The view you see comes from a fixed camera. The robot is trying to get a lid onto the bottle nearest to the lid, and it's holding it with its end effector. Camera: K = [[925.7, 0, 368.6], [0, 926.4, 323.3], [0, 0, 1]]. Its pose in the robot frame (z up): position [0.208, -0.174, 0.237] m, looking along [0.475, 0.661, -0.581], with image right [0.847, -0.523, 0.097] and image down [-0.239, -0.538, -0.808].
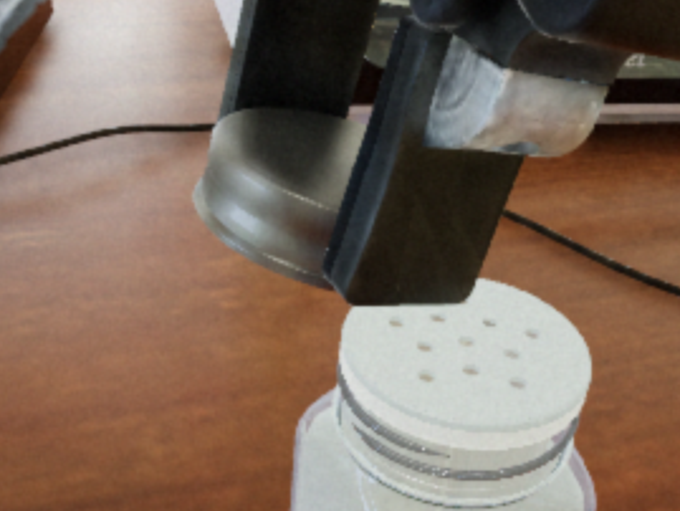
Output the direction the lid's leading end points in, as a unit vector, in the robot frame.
[-0.21, 0.00, -0.98]
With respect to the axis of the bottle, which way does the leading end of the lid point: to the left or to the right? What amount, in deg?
10 degrees left
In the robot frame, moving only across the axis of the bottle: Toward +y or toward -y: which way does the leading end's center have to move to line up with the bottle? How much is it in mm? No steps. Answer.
23.2 mm -y
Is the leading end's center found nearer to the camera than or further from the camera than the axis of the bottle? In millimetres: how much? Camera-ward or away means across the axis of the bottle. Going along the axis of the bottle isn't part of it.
10.9 mm further
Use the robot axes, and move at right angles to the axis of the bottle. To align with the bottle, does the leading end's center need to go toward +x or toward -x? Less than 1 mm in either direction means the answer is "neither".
+x
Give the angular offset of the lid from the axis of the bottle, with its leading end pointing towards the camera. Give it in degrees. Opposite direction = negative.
7
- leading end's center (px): x=331, y=228
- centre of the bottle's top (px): x=467, y=341
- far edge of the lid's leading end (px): x=343, y=181
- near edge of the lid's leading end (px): x=314, y=289
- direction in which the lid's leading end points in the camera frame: [-0.28, 0.84, 0.47]
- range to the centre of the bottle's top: 14.7 cm
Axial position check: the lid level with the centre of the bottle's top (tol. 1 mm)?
no
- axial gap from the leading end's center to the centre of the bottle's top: 10.7 mm
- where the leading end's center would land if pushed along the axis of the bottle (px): x=326, y=283
